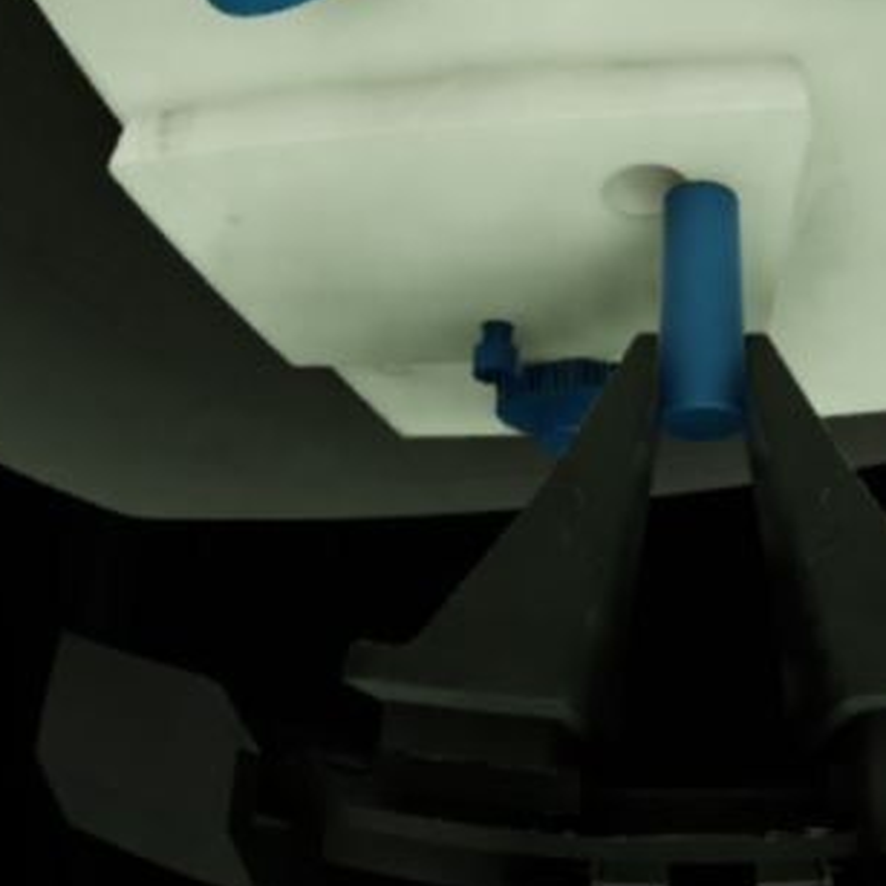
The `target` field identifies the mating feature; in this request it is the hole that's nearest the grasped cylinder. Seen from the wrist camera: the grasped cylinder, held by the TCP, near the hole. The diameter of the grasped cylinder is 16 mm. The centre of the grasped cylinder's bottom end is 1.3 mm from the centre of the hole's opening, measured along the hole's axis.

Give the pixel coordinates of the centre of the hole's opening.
(647, 190)
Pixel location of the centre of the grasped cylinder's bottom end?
(701, 203)
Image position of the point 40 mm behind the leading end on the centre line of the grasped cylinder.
(701, 377)
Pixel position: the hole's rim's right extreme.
(689, 188)
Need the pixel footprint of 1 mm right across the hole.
4.9
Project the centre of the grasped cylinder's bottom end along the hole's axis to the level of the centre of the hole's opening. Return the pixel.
(700, 198)
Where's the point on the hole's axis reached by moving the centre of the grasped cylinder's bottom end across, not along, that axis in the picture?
(647, 195)
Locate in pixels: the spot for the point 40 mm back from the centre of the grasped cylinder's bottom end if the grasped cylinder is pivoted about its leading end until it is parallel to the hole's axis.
(716, 384)
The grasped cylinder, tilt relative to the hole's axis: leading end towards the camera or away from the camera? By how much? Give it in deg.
away, 5°
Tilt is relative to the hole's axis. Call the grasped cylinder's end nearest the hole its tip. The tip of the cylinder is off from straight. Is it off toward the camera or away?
away
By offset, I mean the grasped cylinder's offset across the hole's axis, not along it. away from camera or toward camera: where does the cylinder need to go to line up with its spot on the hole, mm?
toward camera, 4.1 mm
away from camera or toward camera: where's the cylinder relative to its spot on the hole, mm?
away from camera, 4.1 mm
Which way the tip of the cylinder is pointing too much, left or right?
It points too much to the right.
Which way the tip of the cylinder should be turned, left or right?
It should be turned to the left.
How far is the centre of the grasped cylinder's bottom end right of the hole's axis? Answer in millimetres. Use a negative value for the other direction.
10.9
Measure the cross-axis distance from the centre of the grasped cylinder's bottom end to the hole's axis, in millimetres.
11.7 mm
